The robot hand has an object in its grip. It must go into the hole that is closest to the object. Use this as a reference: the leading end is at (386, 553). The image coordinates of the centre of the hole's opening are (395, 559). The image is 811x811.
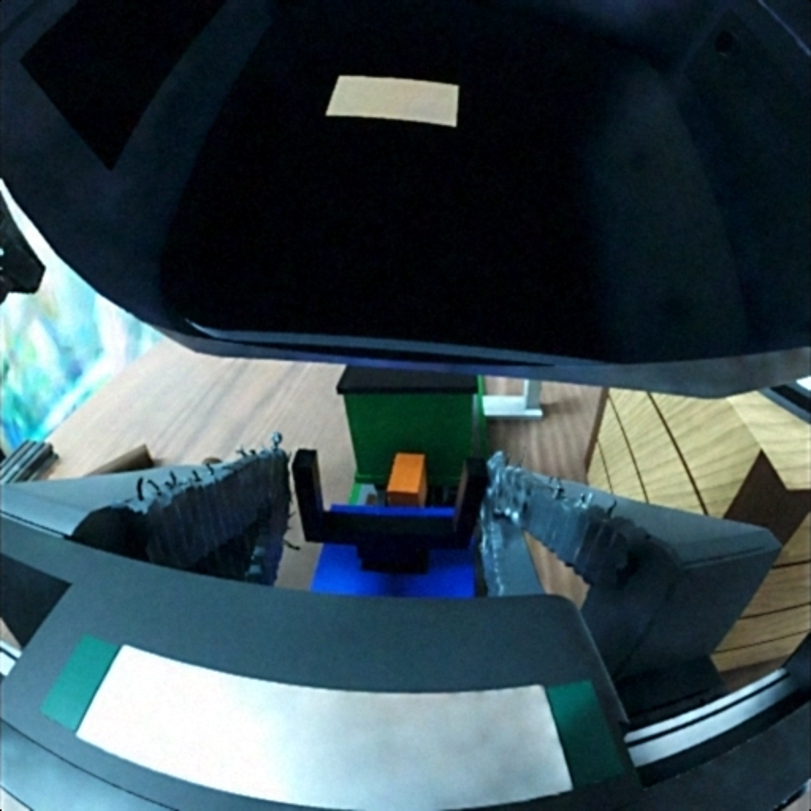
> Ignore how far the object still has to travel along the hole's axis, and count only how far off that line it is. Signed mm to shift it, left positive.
-2.6 mm
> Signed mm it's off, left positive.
2.6 mm
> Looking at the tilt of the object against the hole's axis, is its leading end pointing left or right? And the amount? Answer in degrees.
7° left
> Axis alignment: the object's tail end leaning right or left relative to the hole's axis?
right
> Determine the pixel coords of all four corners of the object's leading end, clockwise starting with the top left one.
(359, 544), (414, 546), (414, 563), (358, 560)
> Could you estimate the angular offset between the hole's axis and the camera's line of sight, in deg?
34
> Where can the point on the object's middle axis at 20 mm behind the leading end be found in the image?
(388, 517)
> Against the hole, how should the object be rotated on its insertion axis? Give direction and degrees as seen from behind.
Clockwise 5°
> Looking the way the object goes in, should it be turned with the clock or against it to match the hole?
With it
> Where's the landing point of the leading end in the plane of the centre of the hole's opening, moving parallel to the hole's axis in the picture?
(387, 560)
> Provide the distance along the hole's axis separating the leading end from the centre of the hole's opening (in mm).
3.9
